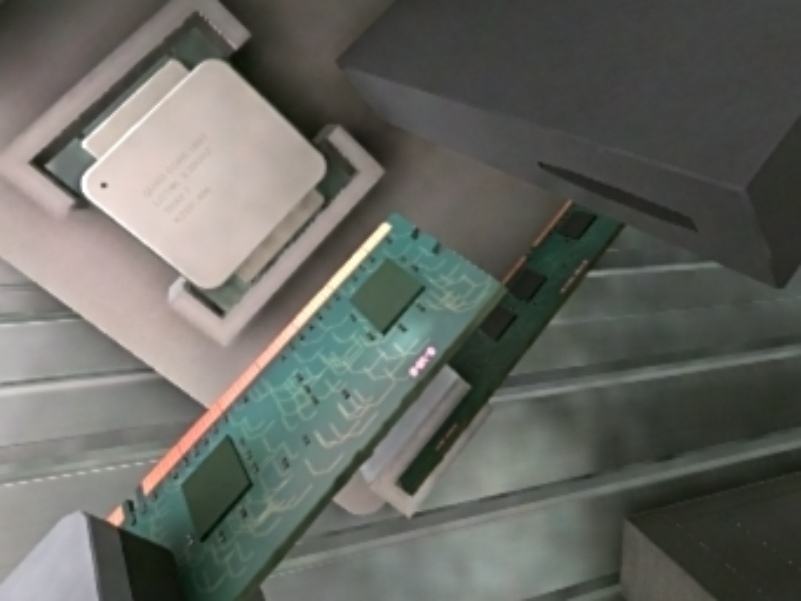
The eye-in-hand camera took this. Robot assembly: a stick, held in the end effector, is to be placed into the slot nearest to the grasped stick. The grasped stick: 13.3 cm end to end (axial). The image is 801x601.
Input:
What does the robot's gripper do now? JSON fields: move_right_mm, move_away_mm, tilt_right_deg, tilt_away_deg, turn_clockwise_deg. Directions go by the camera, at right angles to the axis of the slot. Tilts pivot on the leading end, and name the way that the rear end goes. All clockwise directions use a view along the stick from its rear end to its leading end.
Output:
{"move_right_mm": 14.3, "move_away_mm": -0.5, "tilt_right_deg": 1, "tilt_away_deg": 0, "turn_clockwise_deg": 0}
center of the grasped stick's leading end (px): (444, 246)
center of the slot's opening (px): (607, 191)
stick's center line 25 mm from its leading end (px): (334, 369)
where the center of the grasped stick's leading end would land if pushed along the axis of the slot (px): (537, 137)
